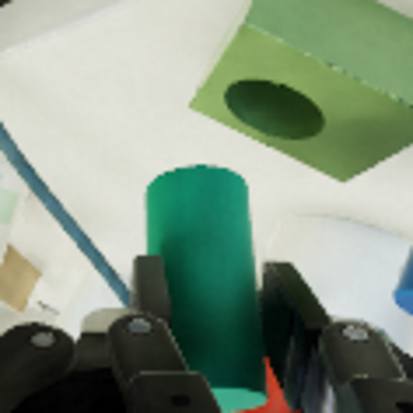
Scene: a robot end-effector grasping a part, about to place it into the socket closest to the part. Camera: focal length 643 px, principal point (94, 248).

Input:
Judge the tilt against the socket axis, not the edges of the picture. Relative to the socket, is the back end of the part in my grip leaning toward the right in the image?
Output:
Yes
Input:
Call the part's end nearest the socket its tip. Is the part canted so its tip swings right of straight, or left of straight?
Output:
Left
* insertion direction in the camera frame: [0.42, -0.88, 0.21]
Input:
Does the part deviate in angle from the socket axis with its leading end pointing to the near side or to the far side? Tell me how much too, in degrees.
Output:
far side, 12 deg
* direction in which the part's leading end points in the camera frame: [0.02, -0.90, 0.43]
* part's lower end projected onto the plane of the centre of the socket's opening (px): (237, 99)
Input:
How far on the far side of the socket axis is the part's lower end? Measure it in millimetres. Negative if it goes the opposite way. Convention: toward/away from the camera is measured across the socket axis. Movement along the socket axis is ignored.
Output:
1.5
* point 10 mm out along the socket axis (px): (260, 139)
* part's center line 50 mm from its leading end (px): (205, 360)
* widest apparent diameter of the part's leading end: 104 px
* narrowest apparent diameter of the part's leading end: 52 px
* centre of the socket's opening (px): (273, 110)
